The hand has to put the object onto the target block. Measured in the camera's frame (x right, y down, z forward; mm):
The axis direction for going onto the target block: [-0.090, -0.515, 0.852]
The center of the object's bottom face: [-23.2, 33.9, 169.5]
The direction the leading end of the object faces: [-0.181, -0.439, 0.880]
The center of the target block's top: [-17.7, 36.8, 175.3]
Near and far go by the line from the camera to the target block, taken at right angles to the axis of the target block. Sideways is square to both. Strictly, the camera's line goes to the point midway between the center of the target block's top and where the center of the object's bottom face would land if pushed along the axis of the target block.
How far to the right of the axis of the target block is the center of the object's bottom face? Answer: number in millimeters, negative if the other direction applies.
-6

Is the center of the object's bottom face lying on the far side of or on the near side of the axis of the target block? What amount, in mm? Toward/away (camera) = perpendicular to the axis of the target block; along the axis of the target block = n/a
5 mm to the near side

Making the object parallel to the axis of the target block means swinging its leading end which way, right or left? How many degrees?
5° right

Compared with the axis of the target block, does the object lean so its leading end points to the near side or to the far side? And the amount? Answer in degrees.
5° to the far side
